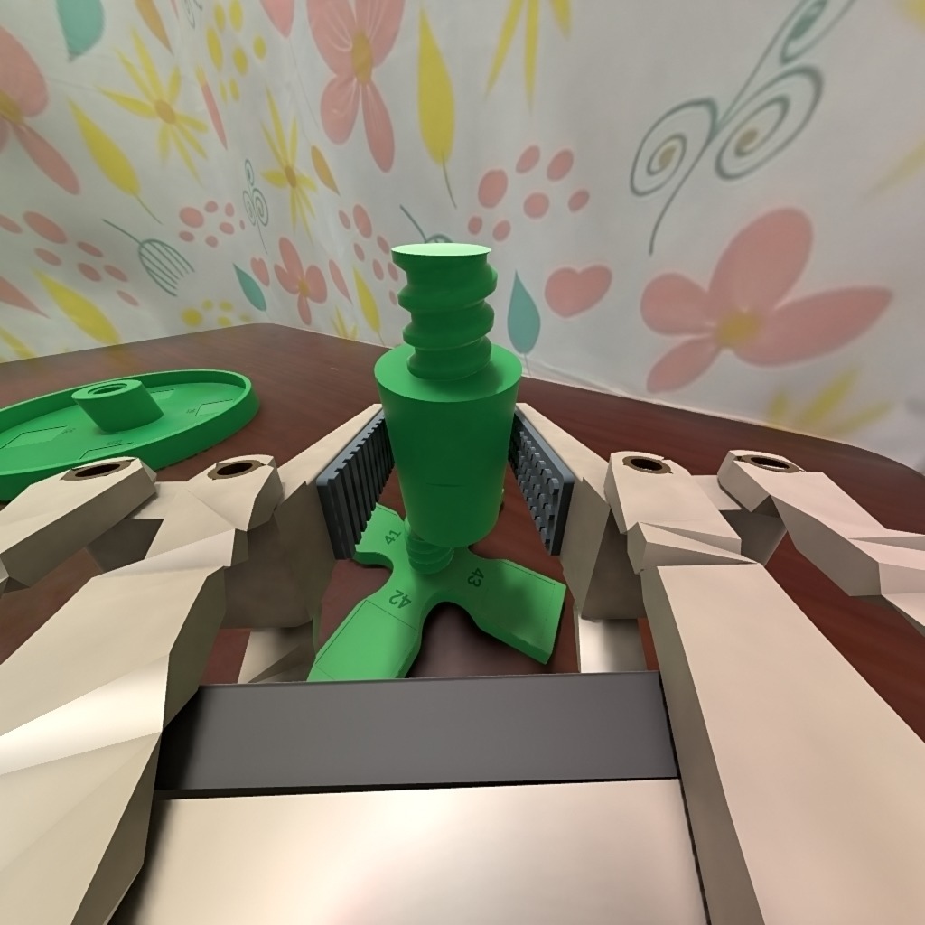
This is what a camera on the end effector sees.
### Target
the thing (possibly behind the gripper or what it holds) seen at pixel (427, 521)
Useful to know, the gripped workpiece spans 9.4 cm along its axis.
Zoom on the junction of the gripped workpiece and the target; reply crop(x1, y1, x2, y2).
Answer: crop(290, 310, 590, 610)
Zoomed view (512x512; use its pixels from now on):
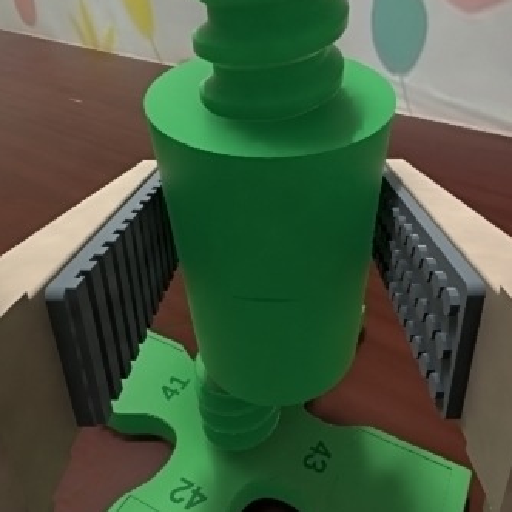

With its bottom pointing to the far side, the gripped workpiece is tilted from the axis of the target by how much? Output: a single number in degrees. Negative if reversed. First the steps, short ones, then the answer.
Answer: If it were straight, the gripped workpiece would be seen about 44° from end-on
It's seen about 37° from end-on
Its rear end leans 44 - 37 = 7° to the near side, so its bottom points to the far side
=> 7

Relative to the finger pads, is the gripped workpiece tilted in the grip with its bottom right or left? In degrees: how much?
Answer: 0°

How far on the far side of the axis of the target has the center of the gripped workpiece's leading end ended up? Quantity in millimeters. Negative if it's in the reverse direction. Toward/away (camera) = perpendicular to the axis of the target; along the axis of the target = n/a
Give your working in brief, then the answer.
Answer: Bottom at [278, 334], target at [234, 361]
Gap along the axis ≈ 7.1 mm
Pushed straight on, it lands at [278, 352]
Its miss has a component of 5.4 px to the far side
Scale that way ≈ 2.79 px/mm
Offset = 5.4 / 2.79 = 1.9 mm
=> 1.9

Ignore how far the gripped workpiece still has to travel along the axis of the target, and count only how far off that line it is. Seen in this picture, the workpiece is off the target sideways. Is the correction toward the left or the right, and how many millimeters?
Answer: Toward the left, 12.2 mm

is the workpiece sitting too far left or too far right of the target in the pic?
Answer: too far right
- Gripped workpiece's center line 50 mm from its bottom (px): [273, 176]
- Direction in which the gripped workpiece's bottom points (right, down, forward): [-0.01, 0.72, 0.69]
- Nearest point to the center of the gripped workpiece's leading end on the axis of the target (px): [232, 343]
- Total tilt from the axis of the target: 6°
